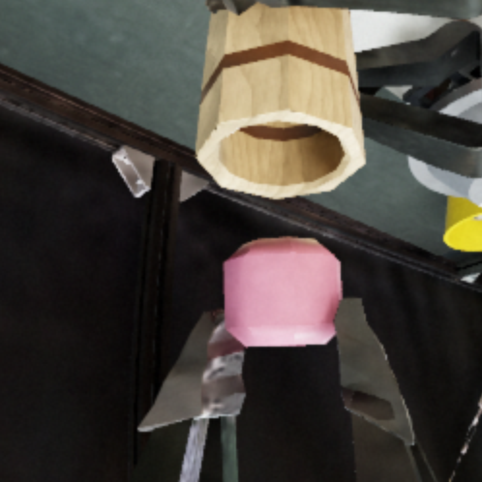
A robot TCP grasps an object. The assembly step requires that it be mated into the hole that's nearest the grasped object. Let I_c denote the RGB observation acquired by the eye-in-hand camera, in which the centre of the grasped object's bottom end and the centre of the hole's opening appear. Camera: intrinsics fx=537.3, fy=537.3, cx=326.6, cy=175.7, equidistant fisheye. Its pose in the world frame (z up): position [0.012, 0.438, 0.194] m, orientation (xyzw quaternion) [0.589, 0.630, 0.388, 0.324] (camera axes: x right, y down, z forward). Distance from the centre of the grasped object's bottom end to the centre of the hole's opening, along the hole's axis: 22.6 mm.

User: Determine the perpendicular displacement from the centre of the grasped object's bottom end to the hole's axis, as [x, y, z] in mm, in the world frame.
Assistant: [-2.9, -0.1, 0.0]
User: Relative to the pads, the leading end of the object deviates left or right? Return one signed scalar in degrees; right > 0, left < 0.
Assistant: 0
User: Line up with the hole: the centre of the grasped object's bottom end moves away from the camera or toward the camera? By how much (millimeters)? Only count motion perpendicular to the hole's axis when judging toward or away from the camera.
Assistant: toward, 3 mm
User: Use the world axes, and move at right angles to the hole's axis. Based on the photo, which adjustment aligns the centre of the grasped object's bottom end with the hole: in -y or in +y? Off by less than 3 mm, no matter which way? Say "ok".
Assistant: ok
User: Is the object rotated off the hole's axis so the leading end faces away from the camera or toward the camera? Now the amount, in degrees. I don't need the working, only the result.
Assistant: toward, 11°
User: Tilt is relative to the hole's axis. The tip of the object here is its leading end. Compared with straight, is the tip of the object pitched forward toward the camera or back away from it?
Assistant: The tip is pitched forward toward the camera.
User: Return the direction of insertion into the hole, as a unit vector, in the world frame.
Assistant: [0.00, 0.00, -1.00]
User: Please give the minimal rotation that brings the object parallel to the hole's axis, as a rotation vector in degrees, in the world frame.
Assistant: [1, -11, 0]
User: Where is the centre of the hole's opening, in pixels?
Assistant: (281, 160)
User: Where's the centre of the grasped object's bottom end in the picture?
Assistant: (282, 244)
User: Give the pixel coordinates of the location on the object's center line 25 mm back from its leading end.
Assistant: (286, 345)
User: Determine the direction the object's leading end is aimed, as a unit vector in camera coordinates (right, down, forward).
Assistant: [-0.05, -0.95, 0.31]
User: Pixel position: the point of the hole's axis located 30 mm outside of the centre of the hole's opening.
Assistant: (282, 268)
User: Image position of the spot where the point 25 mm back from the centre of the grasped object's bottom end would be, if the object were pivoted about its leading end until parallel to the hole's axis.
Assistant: (284, 343)
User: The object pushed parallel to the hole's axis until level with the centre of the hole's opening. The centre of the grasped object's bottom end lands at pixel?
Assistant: (281, 166)
